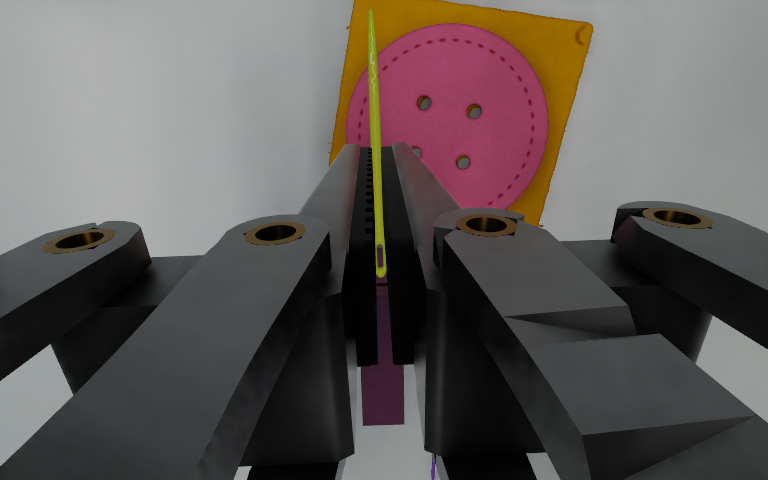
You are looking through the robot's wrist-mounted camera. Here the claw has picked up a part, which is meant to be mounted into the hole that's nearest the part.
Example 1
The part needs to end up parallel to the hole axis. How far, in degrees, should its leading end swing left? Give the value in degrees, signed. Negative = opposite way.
1
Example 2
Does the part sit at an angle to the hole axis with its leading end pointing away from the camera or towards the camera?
away
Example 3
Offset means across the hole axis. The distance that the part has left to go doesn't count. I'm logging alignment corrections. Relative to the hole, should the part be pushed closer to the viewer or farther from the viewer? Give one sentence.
It should be pushed farther from the viewer.
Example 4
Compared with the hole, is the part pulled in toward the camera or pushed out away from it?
Pulled in
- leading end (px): (380, 276)
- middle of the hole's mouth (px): (383, 284)
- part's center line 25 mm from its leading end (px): (378, 202)
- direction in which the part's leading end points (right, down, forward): [0.03, 0.88, 0.48]
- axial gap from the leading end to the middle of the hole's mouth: 5 mm
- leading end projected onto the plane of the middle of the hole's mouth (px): (381, 291)
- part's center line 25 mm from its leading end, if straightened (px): (378, 196)
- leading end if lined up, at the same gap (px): (383, 270)
